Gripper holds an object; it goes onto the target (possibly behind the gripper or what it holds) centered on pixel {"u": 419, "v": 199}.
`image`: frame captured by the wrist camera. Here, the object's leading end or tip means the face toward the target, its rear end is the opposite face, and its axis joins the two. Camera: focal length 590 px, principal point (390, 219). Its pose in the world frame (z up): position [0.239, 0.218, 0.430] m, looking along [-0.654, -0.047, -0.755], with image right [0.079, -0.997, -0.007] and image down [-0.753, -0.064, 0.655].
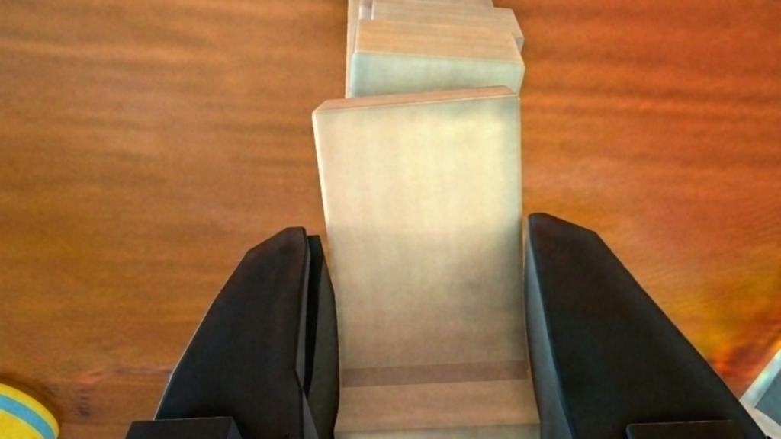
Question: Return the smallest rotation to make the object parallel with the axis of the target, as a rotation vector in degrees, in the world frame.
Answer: [4, -22, 0]
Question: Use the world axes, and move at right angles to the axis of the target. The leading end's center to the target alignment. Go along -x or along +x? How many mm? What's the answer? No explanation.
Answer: 0.4 mm -x
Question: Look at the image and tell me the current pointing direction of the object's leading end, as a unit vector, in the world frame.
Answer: [-0.38, -0.07, -0.92]
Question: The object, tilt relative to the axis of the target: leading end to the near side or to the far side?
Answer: far side
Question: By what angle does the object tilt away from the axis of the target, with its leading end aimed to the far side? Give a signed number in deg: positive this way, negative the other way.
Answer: +22
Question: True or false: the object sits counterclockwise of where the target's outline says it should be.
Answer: True.
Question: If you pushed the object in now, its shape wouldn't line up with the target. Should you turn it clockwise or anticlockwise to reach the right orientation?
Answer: Turn it clockwise.
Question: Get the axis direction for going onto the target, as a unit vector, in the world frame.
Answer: [0.00, 0.00, -1.00]
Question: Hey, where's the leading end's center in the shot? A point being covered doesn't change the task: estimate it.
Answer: (427, 262)
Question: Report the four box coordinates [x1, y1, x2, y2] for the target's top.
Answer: [340, 49, 530, 305]
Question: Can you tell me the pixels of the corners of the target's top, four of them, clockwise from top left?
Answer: (349, 49), (530, 64), (469, 305), (340, 297)
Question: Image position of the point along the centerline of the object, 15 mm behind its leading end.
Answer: (428, 300)
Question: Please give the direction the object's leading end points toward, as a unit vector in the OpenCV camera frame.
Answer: [0.05, -0.32, 0.95]
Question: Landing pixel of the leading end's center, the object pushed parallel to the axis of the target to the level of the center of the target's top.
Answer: (423, 198)
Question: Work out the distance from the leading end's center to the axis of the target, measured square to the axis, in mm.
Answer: 0.9
